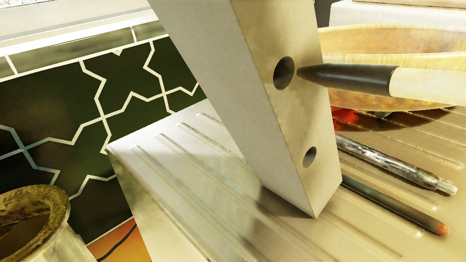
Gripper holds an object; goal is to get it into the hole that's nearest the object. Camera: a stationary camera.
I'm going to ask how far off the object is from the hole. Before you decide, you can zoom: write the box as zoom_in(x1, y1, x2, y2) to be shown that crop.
zoom_in(220, 0, 370, 150)
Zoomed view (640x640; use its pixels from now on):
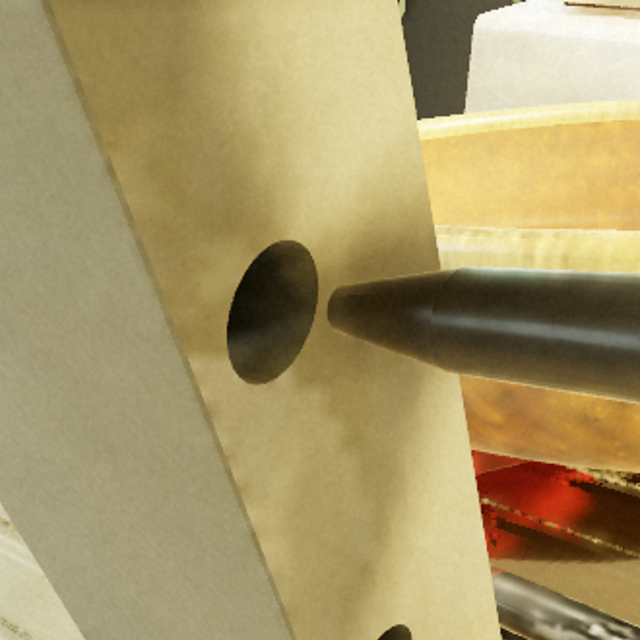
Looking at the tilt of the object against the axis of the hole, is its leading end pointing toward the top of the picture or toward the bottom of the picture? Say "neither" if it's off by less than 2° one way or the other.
Down
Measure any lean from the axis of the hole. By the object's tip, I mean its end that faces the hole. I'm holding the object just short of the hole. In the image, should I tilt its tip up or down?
Up
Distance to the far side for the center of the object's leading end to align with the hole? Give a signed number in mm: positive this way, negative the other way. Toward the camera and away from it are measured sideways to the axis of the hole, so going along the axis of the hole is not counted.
-2.0
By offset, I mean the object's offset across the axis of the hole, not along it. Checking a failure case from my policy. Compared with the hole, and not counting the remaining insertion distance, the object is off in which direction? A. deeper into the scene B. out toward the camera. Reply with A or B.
A
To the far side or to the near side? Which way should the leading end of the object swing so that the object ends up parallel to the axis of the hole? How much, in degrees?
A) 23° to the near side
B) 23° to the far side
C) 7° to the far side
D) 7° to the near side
D
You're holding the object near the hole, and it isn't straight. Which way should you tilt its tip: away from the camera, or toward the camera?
toward
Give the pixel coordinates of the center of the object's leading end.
(339, 308)
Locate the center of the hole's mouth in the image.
(273, 313)
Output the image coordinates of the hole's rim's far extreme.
(312, 323)
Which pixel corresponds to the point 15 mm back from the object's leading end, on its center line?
(492, 323)
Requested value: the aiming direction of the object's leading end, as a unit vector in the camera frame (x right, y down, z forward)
[-0.62, -0.24, 0.75]
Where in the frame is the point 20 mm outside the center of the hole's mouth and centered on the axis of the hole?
(477, 369)
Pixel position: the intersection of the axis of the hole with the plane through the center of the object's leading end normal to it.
(321, 326)
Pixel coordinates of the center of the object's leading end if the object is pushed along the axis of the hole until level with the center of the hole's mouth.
(292, 296)
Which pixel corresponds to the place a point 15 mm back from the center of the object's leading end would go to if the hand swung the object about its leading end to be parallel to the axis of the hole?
(497, 348)
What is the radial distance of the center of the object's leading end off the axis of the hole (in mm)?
2.7 mm
